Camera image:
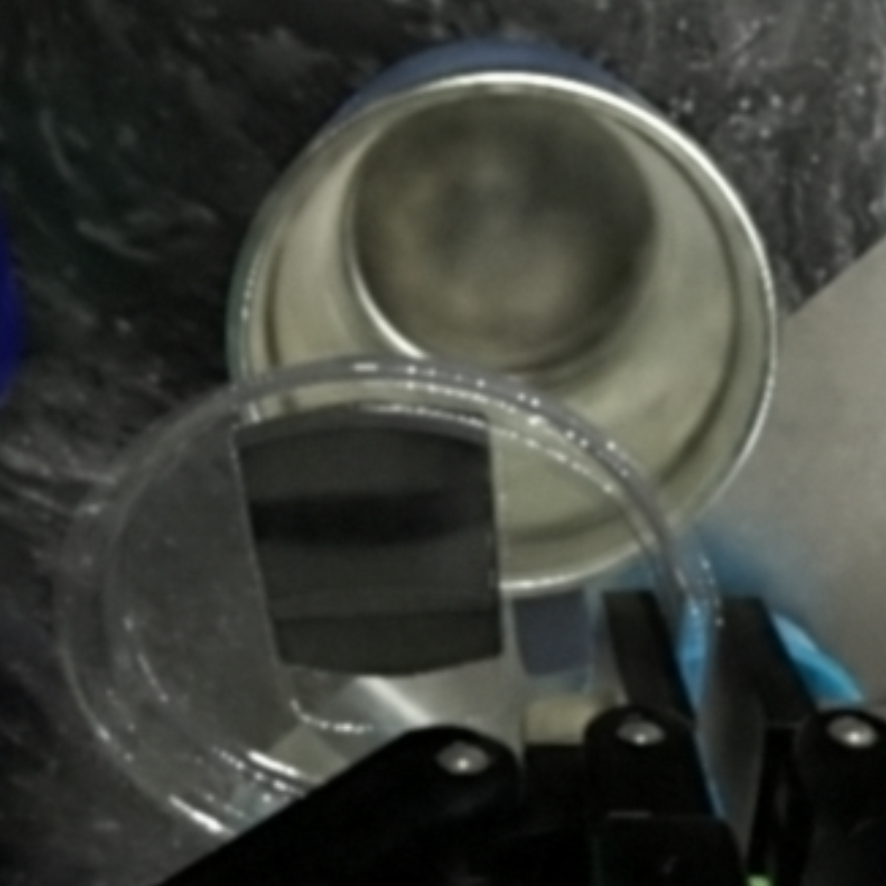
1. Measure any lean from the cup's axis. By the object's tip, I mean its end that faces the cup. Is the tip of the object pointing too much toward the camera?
Yes
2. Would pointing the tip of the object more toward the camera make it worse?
Yes
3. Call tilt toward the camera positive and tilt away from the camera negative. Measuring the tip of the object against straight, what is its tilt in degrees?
+10.3°
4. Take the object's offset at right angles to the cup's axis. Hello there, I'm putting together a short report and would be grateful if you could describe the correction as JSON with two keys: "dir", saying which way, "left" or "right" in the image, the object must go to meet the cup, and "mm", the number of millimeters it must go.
{"dir": "right", "mm": 15.7}
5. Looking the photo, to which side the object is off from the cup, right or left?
Left
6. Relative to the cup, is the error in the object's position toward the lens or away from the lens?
Away from the lens
